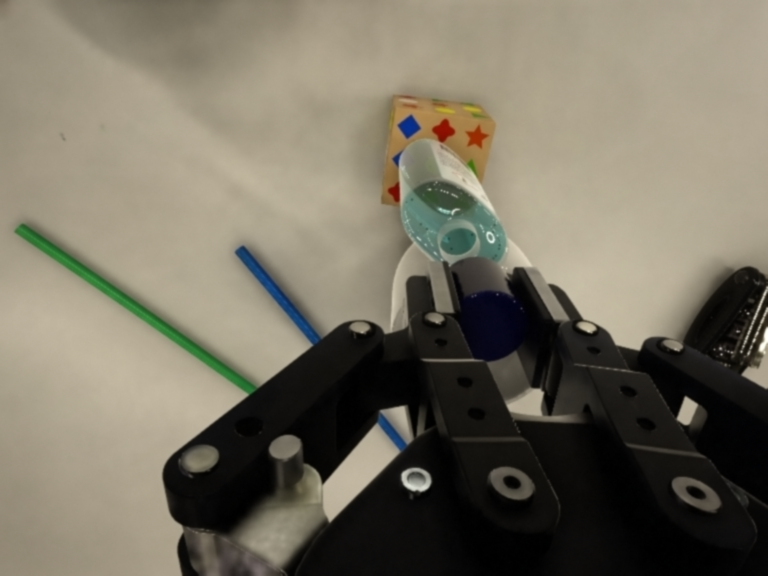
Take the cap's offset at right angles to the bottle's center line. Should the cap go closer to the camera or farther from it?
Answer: Closer
